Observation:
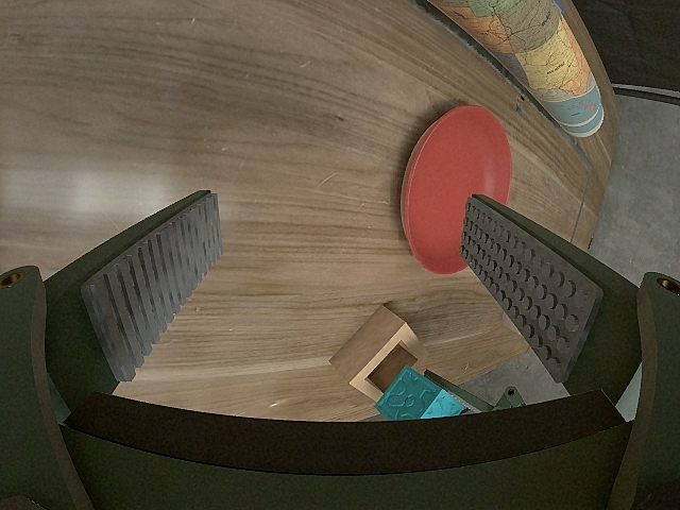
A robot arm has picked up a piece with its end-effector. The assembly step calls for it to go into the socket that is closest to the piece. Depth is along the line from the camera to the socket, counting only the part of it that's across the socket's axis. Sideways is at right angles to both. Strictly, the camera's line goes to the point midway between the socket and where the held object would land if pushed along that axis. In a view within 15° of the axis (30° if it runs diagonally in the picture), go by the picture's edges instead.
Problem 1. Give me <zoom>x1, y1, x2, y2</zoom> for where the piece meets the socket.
<zoom>330, 320, 460, 450</zoom>
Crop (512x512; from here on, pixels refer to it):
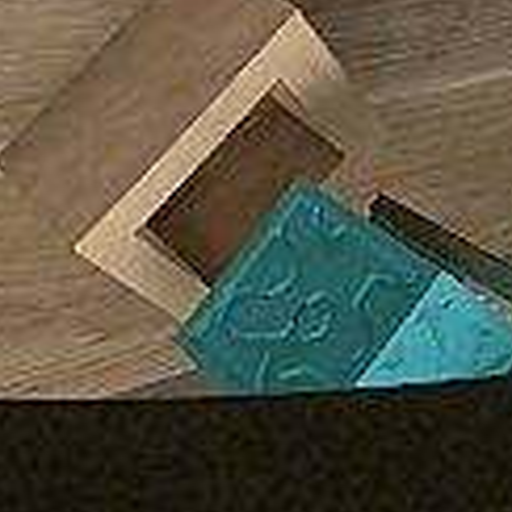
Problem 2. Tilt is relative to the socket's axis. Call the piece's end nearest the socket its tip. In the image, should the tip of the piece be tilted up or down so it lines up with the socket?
up
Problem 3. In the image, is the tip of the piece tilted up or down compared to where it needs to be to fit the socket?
down
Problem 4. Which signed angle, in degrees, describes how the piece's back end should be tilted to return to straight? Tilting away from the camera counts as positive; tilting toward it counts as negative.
+12°
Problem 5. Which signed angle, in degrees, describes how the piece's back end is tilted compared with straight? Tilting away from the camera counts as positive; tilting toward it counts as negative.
-12°
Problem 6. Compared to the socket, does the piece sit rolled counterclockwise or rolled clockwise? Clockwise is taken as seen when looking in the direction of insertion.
Counterclockwise
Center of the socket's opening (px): [247, 193]
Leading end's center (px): [290, 293]
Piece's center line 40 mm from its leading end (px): [394, 373]
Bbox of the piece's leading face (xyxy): [170, 174, 397, 397]
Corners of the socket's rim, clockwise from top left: [279, 76], [347, 155], [217, 294], [133, 233]
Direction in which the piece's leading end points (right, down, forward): [-0.46, -0.17, 0.87]
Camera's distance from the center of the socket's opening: 34.6 cm
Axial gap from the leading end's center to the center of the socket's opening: 28 mm
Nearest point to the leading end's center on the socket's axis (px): [319, 254]
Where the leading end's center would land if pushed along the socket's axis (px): [221, 230]
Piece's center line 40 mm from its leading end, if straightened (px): [400, 390]
